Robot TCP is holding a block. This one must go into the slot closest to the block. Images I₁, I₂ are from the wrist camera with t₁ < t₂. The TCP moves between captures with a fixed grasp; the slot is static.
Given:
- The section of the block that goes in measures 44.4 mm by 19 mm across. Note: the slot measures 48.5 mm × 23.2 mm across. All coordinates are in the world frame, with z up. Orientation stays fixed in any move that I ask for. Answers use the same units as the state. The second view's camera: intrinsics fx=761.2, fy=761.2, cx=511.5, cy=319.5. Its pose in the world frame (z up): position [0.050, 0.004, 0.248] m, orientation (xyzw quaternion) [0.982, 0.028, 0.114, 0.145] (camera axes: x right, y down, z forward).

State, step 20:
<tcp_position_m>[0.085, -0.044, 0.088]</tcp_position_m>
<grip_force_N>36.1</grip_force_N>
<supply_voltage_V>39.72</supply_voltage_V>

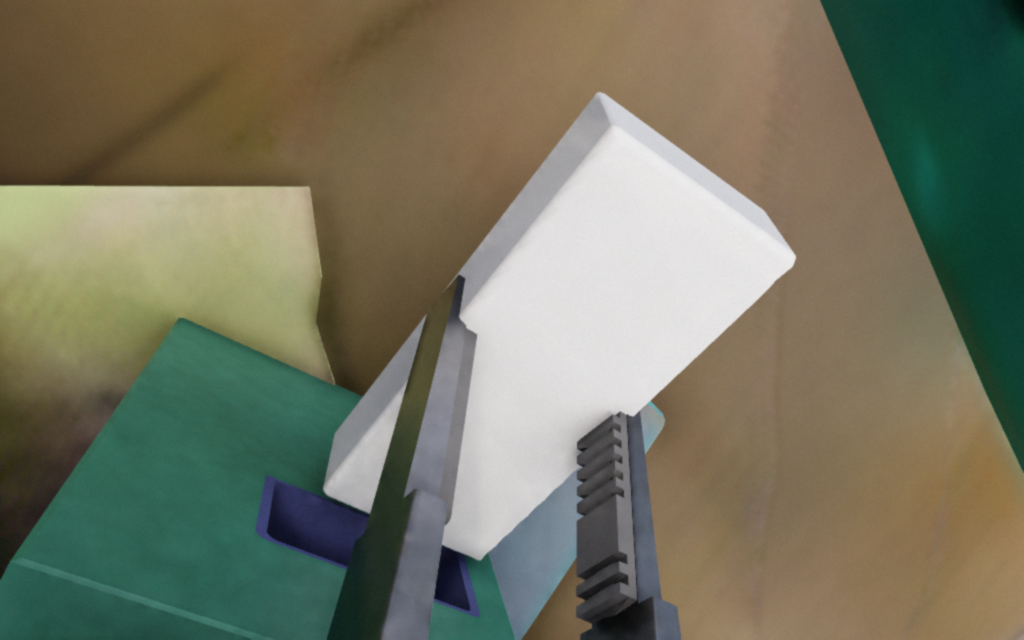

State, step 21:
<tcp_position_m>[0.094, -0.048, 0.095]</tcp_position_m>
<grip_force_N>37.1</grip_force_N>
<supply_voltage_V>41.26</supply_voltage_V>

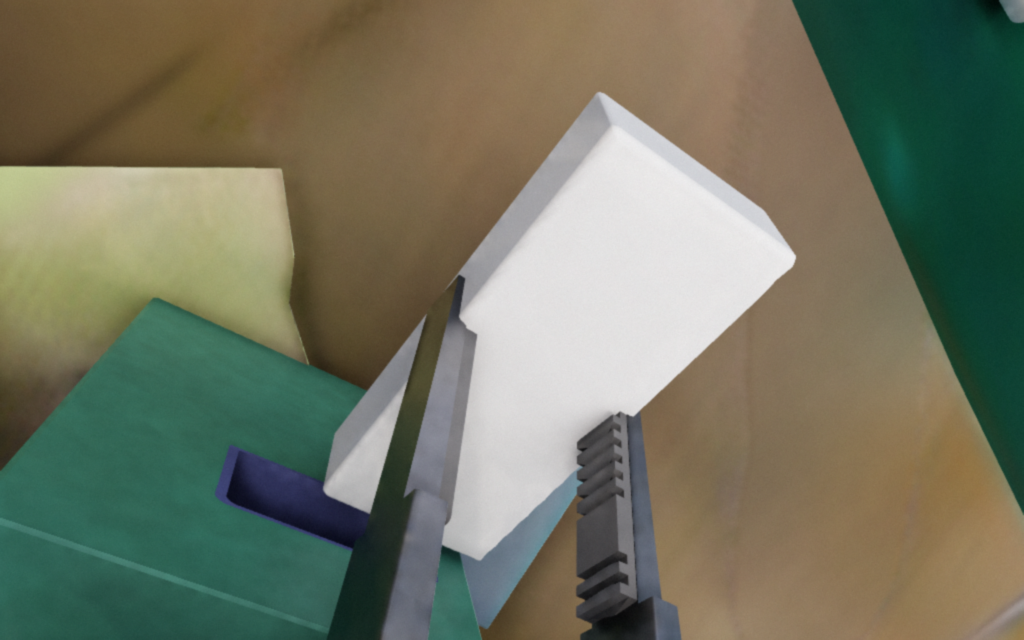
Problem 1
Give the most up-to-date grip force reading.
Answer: 37.1 N

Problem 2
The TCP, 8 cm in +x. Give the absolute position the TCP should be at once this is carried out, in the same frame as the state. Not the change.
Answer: [0.174, -0.048, 0.095]

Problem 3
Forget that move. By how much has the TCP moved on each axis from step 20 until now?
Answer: [0.009, -0.004, 0.007]

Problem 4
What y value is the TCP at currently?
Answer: -0.048
